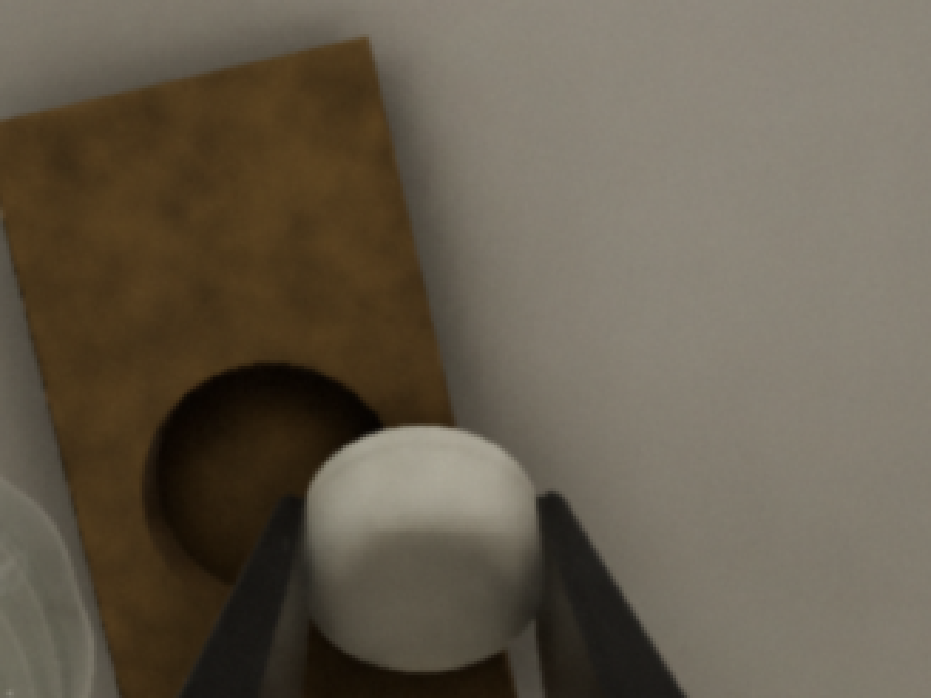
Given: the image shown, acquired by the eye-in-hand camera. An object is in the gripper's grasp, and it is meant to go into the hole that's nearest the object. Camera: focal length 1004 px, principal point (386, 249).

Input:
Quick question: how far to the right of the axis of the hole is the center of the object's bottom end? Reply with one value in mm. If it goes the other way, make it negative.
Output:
19
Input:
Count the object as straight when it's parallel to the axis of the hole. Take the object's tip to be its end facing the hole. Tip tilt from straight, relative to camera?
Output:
26° toward the camera.
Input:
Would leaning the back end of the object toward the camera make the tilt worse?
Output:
No
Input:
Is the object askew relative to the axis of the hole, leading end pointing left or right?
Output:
Left
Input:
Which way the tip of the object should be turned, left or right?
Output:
It should be turned to the right.
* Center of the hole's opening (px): (271, 492)
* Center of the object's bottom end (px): (420, 517)
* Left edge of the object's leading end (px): (304, 503)
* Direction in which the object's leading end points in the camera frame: [0.01, -0.49, 0.87]
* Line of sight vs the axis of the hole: 18 degrees
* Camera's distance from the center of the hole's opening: 13.6 cm
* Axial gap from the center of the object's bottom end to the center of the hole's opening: 9 mm
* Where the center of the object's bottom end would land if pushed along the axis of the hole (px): (419, 495)
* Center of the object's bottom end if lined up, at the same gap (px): (262, 513)
